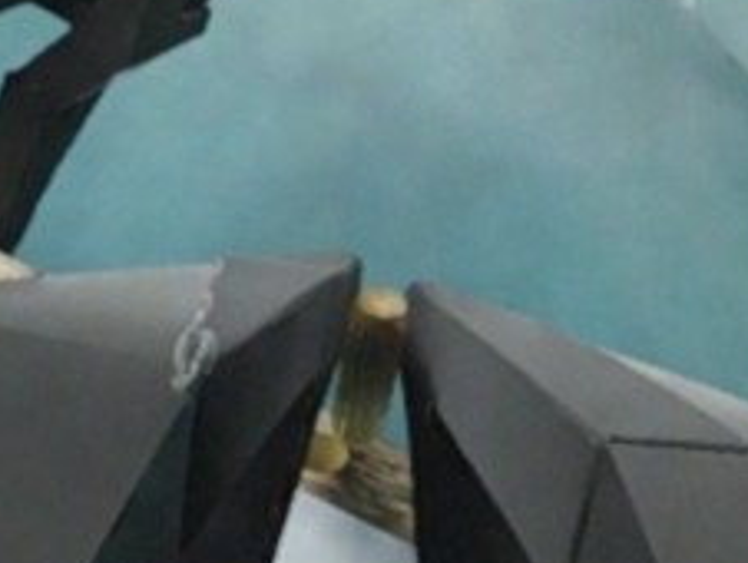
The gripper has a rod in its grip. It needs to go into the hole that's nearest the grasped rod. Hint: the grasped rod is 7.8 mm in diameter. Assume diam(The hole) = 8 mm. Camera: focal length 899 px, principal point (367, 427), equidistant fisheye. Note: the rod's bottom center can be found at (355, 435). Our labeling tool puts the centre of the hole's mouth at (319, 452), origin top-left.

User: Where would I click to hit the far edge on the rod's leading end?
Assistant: (358, 417)
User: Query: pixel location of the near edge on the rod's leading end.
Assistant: (351, 453)
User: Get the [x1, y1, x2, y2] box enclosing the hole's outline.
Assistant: [291, 431, 346, 473]
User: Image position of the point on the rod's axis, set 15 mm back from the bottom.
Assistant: (371, 358)
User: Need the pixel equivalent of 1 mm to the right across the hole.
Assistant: 6.9
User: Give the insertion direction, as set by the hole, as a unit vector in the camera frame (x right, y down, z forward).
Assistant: [-0.16, 0.68, 0.71]
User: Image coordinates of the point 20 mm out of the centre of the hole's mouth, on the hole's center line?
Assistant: (338, 348)
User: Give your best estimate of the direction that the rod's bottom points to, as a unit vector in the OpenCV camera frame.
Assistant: [-0.15, 0.68, 0.72]
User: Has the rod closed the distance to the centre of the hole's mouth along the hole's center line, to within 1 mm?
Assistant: No
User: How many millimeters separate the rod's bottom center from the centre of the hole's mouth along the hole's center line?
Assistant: 3 mm
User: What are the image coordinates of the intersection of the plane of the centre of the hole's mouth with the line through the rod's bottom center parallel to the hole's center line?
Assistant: (351, 450)
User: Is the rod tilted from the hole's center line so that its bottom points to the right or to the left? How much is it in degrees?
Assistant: 1° right
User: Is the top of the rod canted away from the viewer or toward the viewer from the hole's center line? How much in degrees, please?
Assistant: 1° toward
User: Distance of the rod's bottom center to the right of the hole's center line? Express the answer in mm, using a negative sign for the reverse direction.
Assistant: 5
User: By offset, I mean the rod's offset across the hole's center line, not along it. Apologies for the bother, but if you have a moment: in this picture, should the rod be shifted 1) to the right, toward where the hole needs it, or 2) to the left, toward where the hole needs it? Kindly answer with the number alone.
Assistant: 2
